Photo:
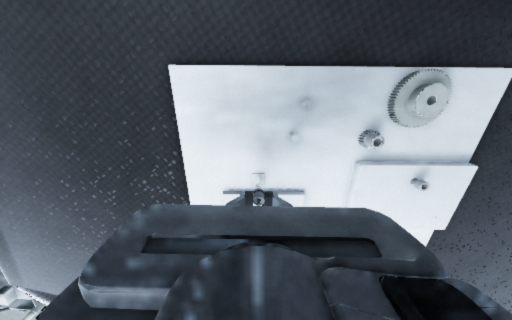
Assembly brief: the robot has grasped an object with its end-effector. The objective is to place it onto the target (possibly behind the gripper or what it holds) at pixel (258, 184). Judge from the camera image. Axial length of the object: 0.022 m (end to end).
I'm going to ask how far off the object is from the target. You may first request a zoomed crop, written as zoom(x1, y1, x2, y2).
zoom(210, 140, 310, 240)
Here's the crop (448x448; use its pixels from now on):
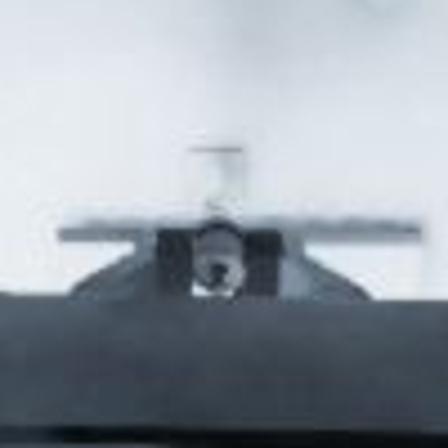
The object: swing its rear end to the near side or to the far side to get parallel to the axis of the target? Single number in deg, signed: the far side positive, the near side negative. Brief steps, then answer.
If it were straight, the object would be seen about 33° from end-on
It's seen about 36° from end-on
Its rear end leans 36 - 33 = 3° to the far side, so its leading end points to the near side
So: -3
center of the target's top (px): [216, 201]
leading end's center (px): [218, 238]
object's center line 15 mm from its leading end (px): [218, 274]
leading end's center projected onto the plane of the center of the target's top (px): [217, 201]
